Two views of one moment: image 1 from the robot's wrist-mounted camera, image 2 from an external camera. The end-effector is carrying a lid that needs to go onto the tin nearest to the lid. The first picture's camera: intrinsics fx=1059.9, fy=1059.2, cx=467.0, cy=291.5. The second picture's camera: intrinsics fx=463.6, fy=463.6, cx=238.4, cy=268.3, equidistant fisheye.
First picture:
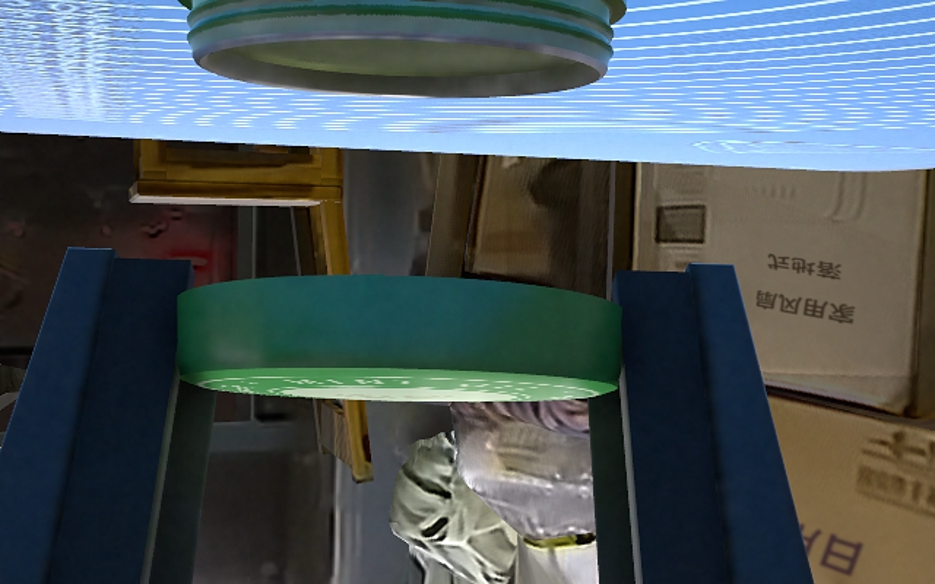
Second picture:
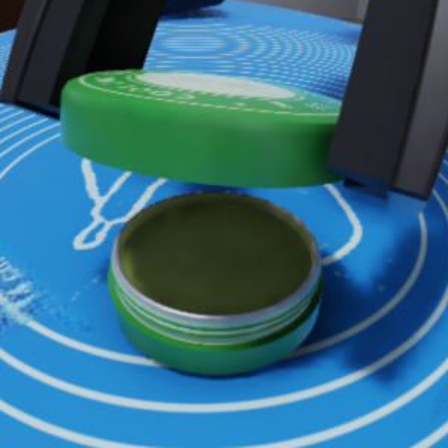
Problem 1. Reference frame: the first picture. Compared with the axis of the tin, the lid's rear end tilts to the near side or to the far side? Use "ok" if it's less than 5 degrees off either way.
Near side
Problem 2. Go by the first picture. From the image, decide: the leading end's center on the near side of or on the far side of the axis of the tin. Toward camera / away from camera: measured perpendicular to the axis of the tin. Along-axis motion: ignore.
Far side
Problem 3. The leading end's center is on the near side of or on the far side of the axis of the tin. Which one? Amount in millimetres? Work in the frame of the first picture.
4.6 mm to the far side
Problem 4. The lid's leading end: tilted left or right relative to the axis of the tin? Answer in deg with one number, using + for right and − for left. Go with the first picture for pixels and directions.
+1
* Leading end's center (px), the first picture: [402, 310]
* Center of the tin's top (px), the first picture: [402, 74]
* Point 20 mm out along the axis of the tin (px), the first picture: [398, 273]
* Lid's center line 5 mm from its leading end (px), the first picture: [401, 357]
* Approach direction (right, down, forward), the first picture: [0.02, -1.00, -0.06]
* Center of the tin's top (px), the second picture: [216, 243]
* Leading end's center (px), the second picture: [209, 138]
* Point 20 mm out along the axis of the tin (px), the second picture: [219, 149]
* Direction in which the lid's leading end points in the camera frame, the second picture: [-0.13, 0.87, 0.48]
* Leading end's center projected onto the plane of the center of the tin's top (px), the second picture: [207, 257]
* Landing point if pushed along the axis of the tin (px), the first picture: [407, 80]
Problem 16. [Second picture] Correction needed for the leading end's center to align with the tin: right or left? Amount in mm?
1.7 mm right
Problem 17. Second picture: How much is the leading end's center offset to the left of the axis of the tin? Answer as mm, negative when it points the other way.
+1.7
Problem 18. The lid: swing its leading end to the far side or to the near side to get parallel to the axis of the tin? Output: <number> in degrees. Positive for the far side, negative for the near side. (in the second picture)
+11
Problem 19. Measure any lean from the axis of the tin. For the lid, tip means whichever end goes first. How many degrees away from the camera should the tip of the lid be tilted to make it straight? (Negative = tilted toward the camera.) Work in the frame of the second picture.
11°
